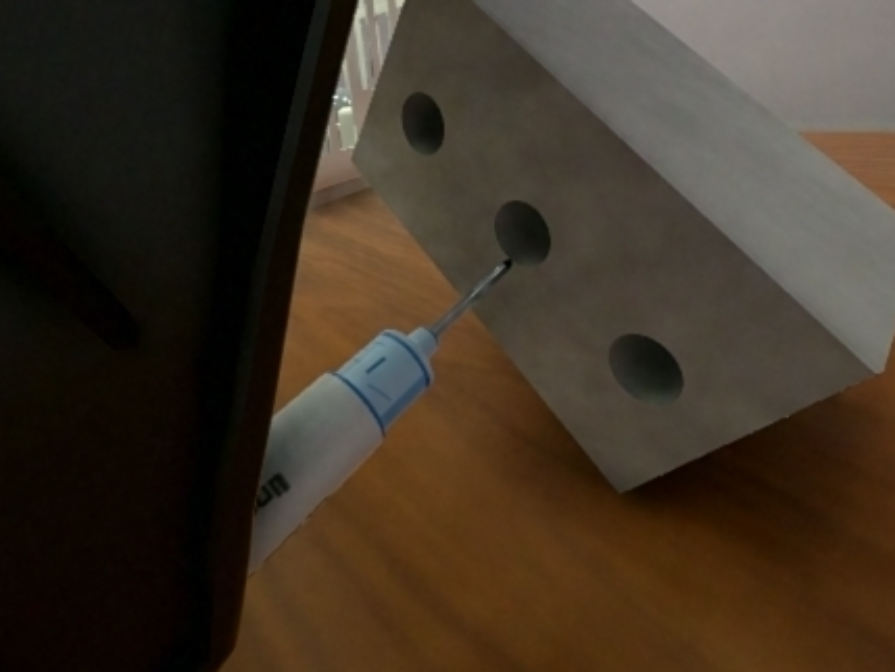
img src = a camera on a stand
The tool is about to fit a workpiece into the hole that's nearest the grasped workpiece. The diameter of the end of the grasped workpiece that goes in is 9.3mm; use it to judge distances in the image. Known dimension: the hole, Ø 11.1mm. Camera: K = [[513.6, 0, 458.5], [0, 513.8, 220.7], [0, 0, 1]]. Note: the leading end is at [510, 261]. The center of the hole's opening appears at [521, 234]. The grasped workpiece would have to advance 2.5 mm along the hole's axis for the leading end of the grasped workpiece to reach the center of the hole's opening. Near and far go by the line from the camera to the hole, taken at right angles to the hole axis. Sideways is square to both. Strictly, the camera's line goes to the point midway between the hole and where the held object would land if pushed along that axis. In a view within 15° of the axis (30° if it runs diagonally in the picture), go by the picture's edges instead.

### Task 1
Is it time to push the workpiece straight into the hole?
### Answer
No. Swing the workpiece's back end 11° up in the image and 6° towards the camera, pivoting on its leading end. Move the workpiece 3.0 mm up in the image and 2.5 mm towards the camera. Then push it straight in.
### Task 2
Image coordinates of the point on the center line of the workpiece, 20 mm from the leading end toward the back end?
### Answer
[425, 340]
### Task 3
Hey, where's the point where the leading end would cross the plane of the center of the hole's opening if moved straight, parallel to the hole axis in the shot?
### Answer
[520, 256]
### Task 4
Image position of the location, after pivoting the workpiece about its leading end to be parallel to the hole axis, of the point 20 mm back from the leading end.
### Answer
[417, 312]
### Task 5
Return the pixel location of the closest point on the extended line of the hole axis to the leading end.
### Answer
[511, 239]
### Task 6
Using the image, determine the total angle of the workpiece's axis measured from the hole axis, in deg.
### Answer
12
